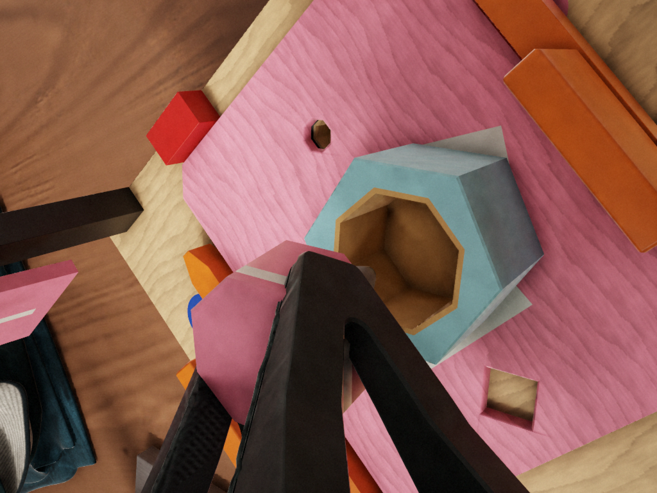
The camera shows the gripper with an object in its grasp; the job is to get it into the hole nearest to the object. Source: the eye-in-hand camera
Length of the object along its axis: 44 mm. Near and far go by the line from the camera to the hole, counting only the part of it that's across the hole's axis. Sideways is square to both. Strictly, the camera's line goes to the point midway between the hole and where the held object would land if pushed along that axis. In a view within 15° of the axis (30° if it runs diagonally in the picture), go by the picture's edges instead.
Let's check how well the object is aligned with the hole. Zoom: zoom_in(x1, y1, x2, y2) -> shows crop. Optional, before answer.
zoom_in(190, 50, 600, 460)
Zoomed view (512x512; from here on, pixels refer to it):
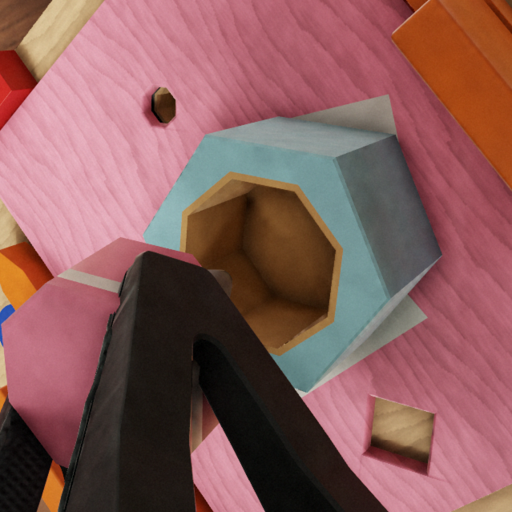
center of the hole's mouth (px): (255,264)
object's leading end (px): (223,279)
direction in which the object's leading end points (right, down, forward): [0.51, -0.35, 0.78]
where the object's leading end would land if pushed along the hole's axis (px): (259,260)
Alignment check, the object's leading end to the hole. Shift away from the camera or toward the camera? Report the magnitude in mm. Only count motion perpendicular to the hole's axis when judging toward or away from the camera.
away, 1.5 mm
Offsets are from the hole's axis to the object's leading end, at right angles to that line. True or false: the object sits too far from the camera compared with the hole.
False
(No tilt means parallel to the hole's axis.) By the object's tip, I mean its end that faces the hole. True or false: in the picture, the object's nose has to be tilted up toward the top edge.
False
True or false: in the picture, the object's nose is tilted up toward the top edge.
True
